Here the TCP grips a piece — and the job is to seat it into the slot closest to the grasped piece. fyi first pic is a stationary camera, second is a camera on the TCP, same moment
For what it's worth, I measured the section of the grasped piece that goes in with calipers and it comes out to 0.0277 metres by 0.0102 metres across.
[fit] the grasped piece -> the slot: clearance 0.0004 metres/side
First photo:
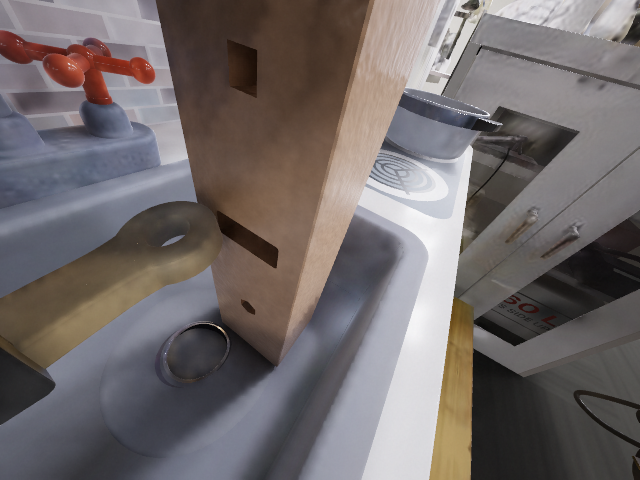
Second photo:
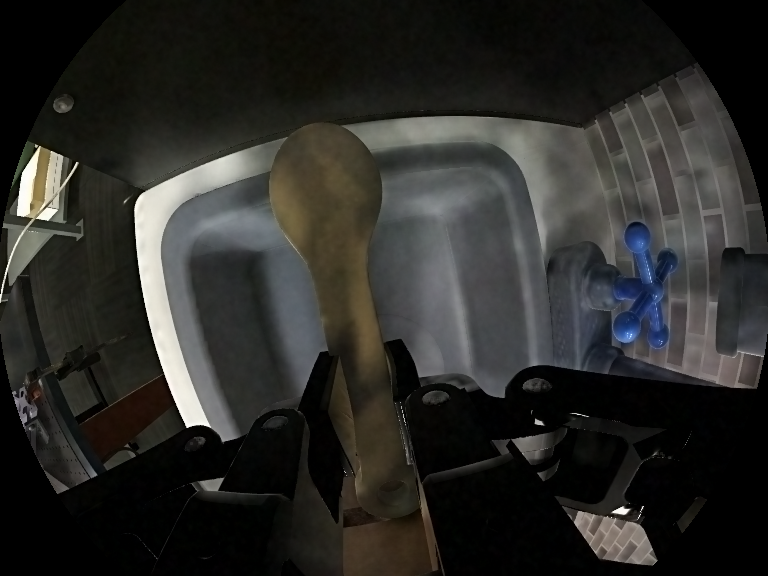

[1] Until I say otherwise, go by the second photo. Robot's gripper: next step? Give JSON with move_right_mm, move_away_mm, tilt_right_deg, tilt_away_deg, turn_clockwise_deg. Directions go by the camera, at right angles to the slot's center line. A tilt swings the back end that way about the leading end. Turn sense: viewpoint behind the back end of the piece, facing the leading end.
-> {"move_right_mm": -14.1, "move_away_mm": 5.7, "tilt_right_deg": -3, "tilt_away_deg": -8, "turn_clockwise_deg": 4}

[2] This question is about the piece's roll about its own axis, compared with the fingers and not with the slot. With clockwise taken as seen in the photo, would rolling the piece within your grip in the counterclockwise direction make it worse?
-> Yes

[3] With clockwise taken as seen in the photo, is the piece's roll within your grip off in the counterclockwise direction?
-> Yes
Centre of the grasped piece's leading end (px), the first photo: [210, 216]
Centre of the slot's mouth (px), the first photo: [246, 239]
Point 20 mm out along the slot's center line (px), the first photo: [196, 274]
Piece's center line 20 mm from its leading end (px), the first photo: [155, 250]
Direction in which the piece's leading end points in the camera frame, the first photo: [0.56, -0.59, 0.58]
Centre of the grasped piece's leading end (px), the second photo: [399, 510]
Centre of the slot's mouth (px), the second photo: [364, 515]
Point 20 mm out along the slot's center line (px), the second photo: [351, 486]
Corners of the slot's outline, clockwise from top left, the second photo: [332, 510], [395, 499], [399, 517], [332, 529]
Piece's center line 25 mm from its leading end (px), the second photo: [386, 466]
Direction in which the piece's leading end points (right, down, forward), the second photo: [0.21, 0.98, -0.07]
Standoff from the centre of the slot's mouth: 2.1 mm
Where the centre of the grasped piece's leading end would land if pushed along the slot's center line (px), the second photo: [400, 513]
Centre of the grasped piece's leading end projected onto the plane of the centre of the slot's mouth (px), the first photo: [215, 213]

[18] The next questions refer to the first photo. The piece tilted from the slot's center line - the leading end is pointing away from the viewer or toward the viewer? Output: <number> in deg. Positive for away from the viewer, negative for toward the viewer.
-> -7

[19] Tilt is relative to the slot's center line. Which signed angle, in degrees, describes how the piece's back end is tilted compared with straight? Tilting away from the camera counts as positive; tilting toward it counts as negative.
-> +7°

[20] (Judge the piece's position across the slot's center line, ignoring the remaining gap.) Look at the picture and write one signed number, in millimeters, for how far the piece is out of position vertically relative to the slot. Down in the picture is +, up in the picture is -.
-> -13.3 mm

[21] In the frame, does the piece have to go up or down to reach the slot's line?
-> It has to go down in the frame.
